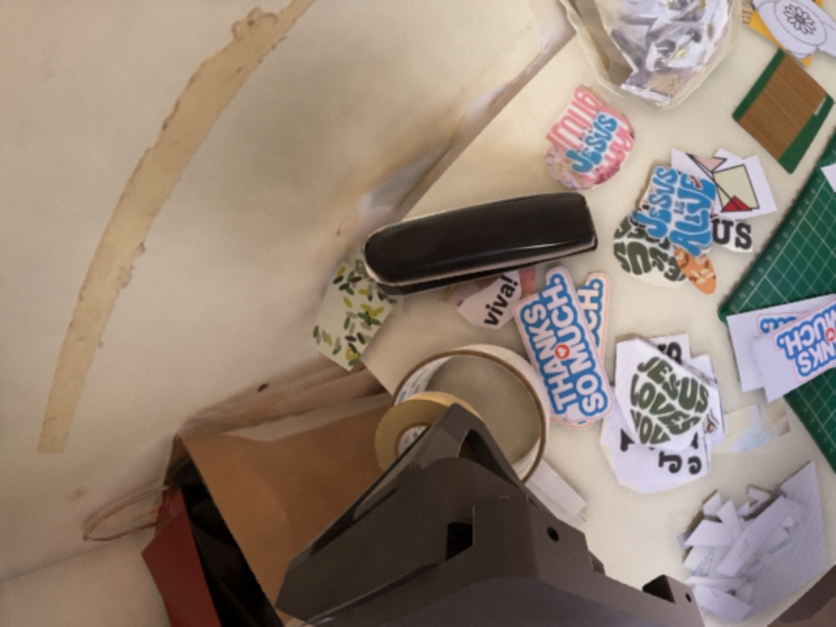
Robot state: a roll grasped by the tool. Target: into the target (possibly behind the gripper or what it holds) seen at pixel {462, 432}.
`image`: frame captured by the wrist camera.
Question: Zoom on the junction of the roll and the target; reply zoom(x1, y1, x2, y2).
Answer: zoom(330, 300, 640, 610)
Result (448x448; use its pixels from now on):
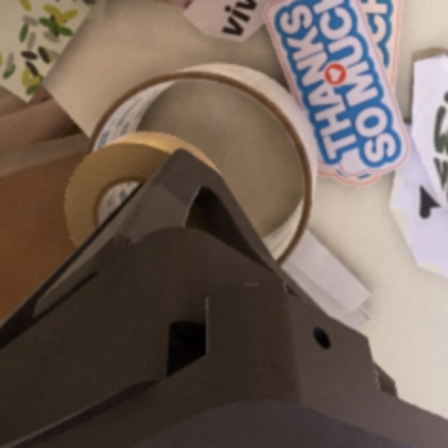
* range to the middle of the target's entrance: 20.5 cm
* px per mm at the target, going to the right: 2.9
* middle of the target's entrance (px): [191, 190]
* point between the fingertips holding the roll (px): [177, 181]
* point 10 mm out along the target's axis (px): [184, 198]
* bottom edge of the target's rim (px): [189, 291]

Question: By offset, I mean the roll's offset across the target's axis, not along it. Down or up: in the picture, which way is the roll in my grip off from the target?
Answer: up
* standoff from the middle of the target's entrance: 30.6 mm
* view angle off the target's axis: 20°
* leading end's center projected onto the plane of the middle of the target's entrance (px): [182, 183]

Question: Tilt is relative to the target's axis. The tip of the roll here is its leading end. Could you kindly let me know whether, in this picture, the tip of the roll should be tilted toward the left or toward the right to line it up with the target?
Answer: The tip should be tilted toward the left.

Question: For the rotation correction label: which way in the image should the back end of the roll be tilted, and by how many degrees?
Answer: Right, 6°

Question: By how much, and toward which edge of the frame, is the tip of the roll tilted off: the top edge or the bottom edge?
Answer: 6° toward the top edge

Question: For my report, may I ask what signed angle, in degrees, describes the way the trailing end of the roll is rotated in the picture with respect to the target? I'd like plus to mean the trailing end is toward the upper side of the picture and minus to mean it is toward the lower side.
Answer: -6°
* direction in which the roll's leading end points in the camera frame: [0.44, -0.08, 0.89]
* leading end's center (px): [156, 208]
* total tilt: 8°
